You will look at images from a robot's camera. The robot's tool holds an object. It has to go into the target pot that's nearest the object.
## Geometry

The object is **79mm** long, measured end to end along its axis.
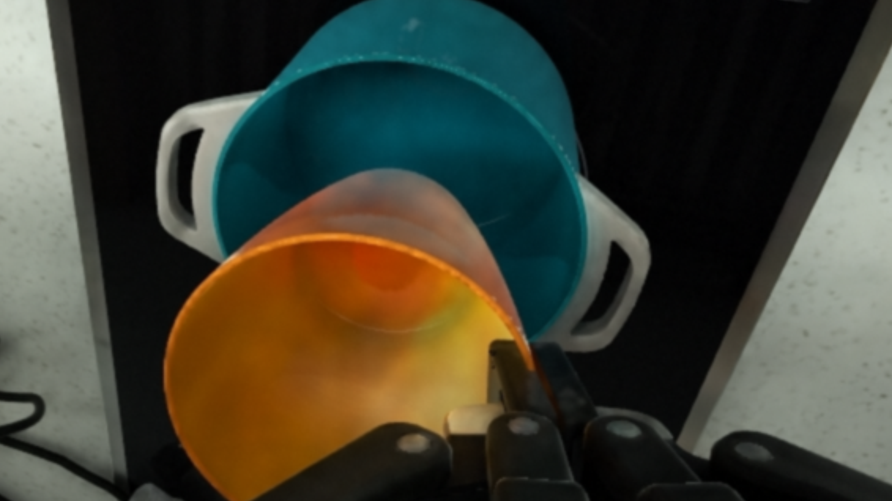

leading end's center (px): (391, 246)
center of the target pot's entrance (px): (392, 237)
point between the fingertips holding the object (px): (520, 383)
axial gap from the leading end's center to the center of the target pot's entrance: 4.4 mm
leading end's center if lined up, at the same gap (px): (390, 245)
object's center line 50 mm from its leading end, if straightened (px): (357, 359)
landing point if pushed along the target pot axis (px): (393, 238)
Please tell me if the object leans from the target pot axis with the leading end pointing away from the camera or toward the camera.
away
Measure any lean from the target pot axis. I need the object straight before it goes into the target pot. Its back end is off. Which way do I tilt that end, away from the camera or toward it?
Away from the camera.
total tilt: 8.9°
